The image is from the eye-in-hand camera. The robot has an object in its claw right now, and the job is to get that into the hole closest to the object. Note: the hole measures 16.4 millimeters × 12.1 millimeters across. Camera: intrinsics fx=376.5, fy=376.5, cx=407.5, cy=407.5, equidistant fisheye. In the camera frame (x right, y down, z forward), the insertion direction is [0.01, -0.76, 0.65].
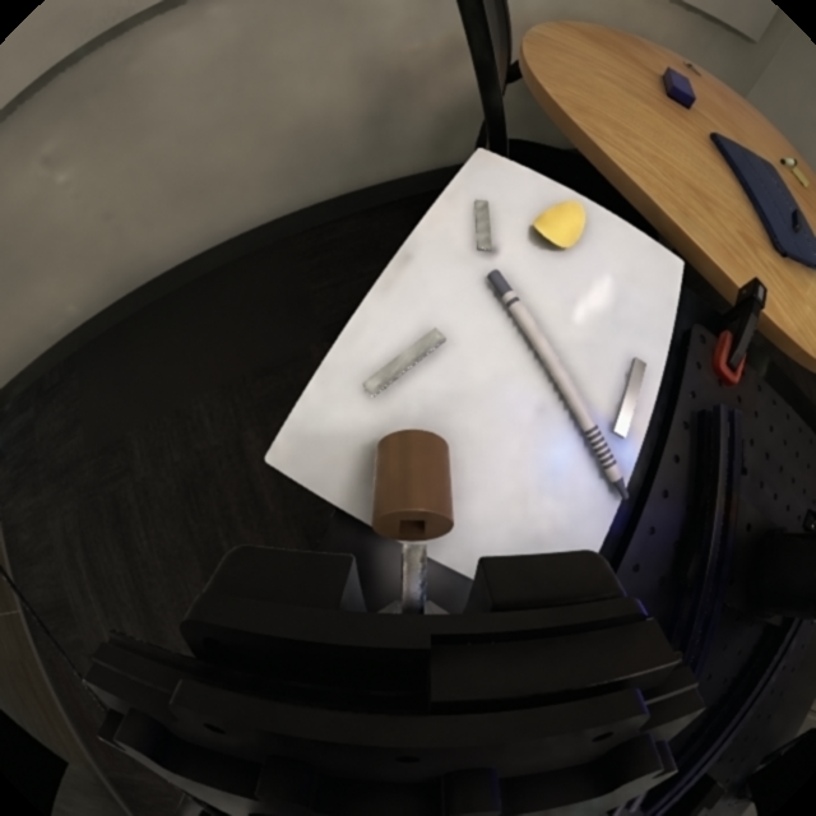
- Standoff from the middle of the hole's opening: 9 mm
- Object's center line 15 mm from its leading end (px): (413, 578)
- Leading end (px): (414, 544)
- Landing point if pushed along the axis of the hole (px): (414, 526)
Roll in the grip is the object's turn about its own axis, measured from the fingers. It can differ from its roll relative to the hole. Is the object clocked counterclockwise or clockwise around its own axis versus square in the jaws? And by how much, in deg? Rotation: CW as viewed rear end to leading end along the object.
2.6° clockwise
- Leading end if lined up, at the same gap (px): (412, 546)
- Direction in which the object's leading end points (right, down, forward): [0.02, -0.91, 0.41]
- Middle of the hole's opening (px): (412, 527)
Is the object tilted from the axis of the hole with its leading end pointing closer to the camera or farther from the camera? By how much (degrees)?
16.2° closer
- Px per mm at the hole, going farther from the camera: 0.8
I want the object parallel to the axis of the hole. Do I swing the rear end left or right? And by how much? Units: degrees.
1.1° right
